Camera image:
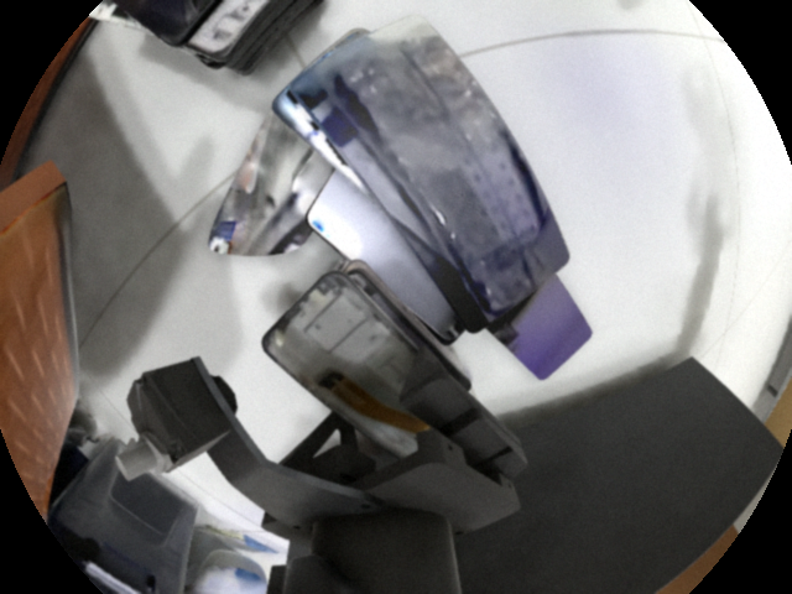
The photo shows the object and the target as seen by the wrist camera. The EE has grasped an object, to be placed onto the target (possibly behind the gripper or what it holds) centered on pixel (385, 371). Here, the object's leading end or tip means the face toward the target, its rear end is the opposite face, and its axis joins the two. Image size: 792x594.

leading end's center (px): [385, 391]
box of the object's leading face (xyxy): [259, 261, 496, 467]
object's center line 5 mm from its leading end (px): [385, 395]
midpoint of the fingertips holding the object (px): [382, 385]
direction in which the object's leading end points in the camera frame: [0.02, -0.34, 0.94]
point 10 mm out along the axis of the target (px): [386, 380]
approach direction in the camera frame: [-0.05, -0.40, 0.91]
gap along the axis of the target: 16 mm
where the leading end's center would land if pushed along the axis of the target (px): [385, 376]
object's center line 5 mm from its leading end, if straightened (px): [385, 396]

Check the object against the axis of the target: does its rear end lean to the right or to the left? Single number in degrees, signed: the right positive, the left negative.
-4

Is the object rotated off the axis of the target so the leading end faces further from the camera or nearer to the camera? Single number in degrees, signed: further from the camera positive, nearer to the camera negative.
4

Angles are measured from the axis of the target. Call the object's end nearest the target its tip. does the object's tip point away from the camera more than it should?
yes

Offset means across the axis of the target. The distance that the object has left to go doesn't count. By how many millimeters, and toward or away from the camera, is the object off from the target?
4 mm away from the camera.

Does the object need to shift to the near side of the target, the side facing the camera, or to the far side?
near
